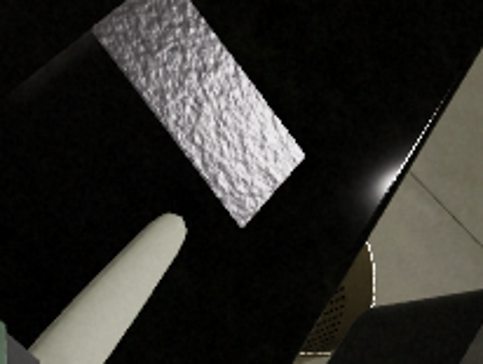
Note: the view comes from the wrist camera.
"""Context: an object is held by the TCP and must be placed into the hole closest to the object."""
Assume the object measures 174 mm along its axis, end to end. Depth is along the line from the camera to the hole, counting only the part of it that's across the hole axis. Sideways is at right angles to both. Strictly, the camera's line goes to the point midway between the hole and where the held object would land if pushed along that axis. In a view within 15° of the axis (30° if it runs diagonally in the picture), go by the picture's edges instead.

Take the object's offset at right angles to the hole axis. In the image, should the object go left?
Yes
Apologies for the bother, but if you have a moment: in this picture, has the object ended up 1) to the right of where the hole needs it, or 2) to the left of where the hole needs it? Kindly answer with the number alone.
1
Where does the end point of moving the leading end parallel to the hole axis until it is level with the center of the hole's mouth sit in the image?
(202, 193)
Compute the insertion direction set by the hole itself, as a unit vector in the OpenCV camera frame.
[0.61, -0.55, 0.58]
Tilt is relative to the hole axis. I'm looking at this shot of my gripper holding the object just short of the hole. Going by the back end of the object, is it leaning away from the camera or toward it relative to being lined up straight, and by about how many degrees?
Away from the camera, 8°
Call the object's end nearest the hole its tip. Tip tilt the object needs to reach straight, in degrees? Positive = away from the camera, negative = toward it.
+8°
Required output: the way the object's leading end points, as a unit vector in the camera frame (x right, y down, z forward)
[0.60, -0.65, 0.47]
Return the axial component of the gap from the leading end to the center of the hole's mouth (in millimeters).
8.9
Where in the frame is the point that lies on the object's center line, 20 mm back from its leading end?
(123, 287)
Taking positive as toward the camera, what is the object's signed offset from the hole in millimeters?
+5.6 mm
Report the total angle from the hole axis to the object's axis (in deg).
9
